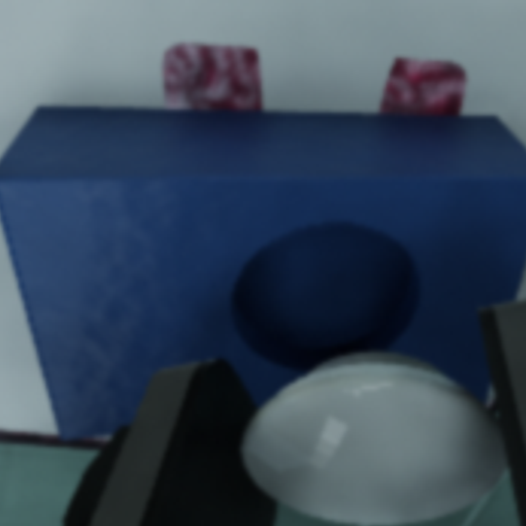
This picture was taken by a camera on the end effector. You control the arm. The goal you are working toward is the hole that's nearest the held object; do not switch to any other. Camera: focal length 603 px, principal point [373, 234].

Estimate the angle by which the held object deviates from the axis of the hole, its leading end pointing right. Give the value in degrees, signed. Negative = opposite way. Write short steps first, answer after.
Leading end at [376, 403]
10 mm back along its center line: [375, 483]
If it were straight, that would be at [394, 476]
The difference has a component of 20.0 px left
At about 9.43 px/mm, that's 20.0 / 9.43 = 2.1 mm
Its rear end leans asin(2.1 / 10) = 12° that way, so its leading end points right
Answer: +12

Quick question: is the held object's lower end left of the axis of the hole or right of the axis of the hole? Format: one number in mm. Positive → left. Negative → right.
-3.6

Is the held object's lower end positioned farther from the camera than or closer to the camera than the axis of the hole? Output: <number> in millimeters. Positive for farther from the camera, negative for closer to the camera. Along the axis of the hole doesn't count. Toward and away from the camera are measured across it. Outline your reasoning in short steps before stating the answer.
Leading end at [376, 403], hole at [328, 303]
Gap along the axis ≈ 34.8 mm
Pushed straight in, it lands at [336, 241]
Its miss has a component of 58.1 px closer to the camera
Scale that way ≈ 4.59 px/mm
Offset = 58.1 / 4.59 = 12.7 mm
Answer: -12.7

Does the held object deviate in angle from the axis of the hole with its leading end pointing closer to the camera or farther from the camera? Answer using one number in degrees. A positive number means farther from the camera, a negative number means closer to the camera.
-5

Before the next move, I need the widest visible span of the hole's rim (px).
191 px

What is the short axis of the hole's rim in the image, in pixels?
146 px

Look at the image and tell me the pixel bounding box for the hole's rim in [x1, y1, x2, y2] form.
[230, 222, 420, 371]

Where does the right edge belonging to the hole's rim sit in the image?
[420, 282]

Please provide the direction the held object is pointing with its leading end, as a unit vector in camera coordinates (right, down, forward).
[0.01, -0.64, 0.77]

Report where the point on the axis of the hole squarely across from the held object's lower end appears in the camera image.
[362, 472]
